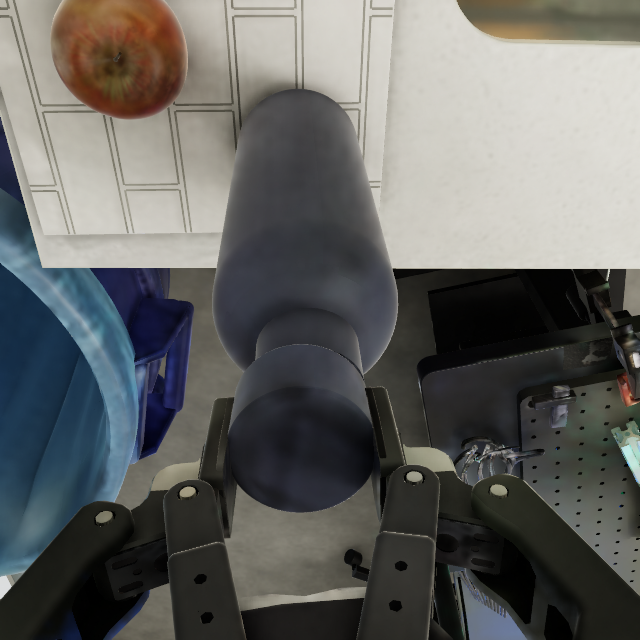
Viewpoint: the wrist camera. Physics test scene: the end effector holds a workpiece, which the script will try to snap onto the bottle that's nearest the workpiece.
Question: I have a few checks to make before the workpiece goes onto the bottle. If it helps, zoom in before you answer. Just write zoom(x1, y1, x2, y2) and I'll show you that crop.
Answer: zoom(180, 310, 410, 540)
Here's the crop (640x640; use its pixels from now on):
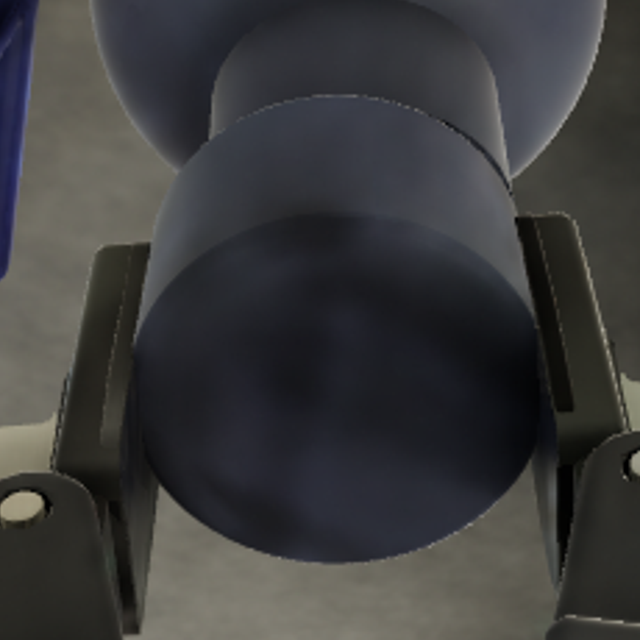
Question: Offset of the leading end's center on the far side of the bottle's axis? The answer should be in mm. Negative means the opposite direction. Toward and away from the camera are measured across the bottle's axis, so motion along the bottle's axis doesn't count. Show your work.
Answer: Leading end at (337, 257), bottle at (360, 224)
Gap along the axis ≈ 6.2 mm
Pushed straight on, it lands at (336, 220)
Its miss has a component of 5.5 px to the near side
Scale that way ≈ 6.27 px/mm
Offset = 5.5 / 6.27 = 0.9 mm
So: -0.9
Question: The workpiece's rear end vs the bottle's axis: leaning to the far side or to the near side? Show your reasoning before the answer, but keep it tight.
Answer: Leading end at (337, 257)
20 mm back along its center line: (338, 359)
If it were straight, that would be at (341, 392)
The difference has a component of 28.9 px to the near side
At about 6.55 px/mm, that's 28.9 / 6.55 = 4.4 mm
Its rear end leans asin(4.4 / 20) = 13° that way, so its leading end points to the far side
So: Near side
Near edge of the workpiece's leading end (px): (331, 91)
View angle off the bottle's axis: 43 degrees
